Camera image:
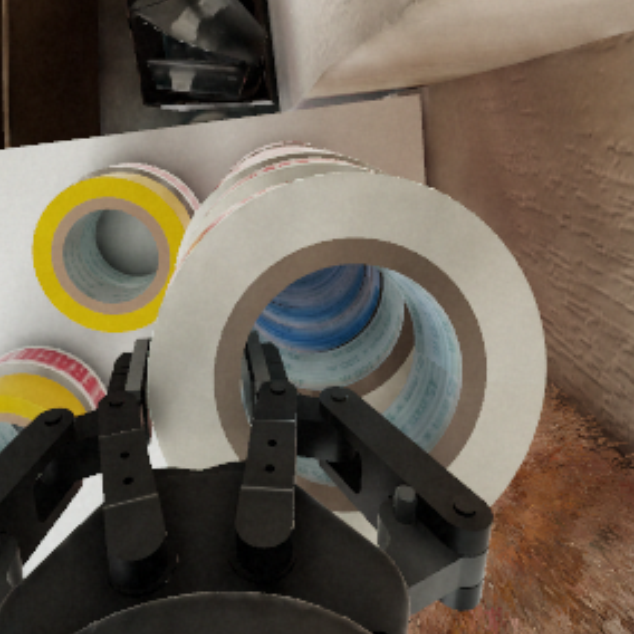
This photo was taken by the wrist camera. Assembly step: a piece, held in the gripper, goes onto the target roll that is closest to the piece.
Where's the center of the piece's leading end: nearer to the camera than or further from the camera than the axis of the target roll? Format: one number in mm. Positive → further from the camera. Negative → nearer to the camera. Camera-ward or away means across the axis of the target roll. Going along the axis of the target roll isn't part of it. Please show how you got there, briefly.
Leading end at [324, 345], target roll at [319, 312]
Gap along the axis ≈ 28.7 mm
Pushed straight on, it lands at [317, 321]
Its miss has a component of 8.5 px further from the camera
Scale that way ≈ 2.03 px/mm
Offset = 8.5 / 2.03 = 4.2 mm
Answer: 4.2
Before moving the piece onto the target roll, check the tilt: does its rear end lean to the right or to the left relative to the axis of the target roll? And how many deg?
right, 9 deg
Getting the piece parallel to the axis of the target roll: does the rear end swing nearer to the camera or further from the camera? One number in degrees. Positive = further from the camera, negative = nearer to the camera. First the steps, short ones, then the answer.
Leading end at [324, 345]
30 mm back along its center line: [344, 367]
If it were straight, that would be at [334, 378]
The difference has a component of 7.1 px nearer to the camera
At about 2.59 px/mm, that's 7.1 / 2.59 = 2.7 mm
Its rear end leans asin(2.7 / 30) = 5° that way, so its leading end points further from the camera
Answer: 5
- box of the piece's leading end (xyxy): [156, 177, 485, 507]
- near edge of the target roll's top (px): [276, 169]
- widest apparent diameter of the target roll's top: 299 px
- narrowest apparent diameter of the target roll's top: 283 px
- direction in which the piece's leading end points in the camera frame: [-0.07, -0.05, 1.00]
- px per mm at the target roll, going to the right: 2.1
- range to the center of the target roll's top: 25.5 cm
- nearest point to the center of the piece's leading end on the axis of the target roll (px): [326, 335]
